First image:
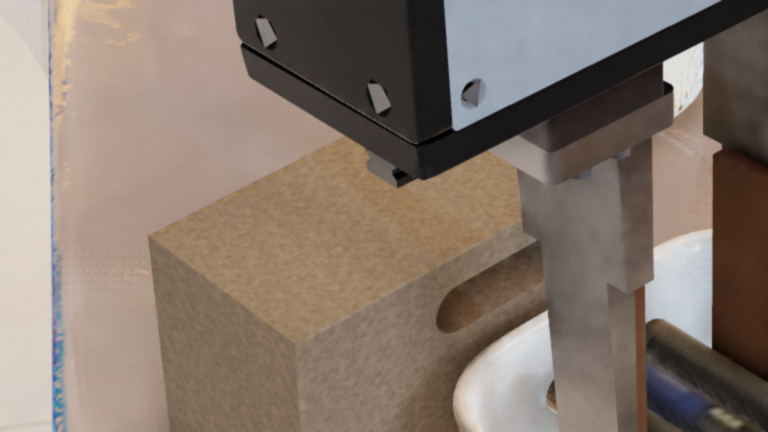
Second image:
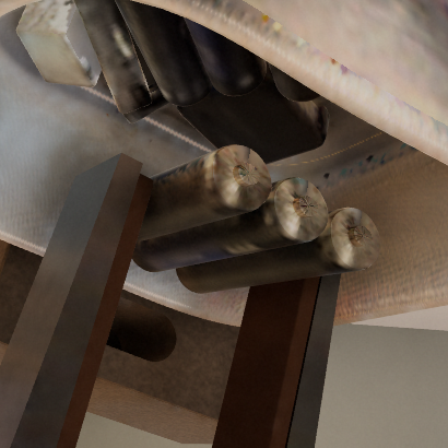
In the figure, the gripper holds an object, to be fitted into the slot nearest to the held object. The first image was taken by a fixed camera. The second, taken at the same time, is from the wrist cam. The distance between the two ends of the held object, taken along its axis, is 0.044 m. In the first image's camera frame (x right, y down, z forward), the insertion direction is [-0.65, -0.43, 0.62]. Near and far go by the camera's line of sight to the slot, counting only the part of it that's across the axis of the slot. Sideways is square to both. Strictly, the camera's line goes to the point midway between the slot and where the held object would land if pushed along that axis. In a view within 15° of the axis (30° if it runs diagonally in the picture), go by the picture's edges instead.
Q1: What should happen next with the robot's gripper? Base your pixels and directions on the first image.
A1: Tilt the object's back end 5° away from the viewer, pivoting on its leading end. Shift the object 1.6 mm toward the top of the picture and 10.3 mm toward the viewer. Then push it straight in.
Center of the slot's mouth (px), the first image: (500, 283)
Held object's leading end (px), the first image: (606, 362)
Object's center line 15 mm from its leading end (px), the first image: (662, 398)
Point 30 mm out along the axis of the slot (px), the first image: (613, 357)
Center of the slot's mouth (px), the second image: (109, 318)
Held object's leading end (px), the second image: (149, 247)
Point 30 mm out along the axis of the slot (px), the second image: (183, 296)
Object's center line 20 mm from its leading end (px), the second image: (209, 232)
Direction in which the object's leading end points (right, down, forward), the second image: [-0.51, 0.16, 0.84]
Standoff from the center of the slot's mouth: 23.1 mm
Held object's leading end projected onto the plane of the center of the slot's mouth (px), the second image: (97, 270)
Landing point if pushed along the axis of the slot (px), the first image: (521, 307)
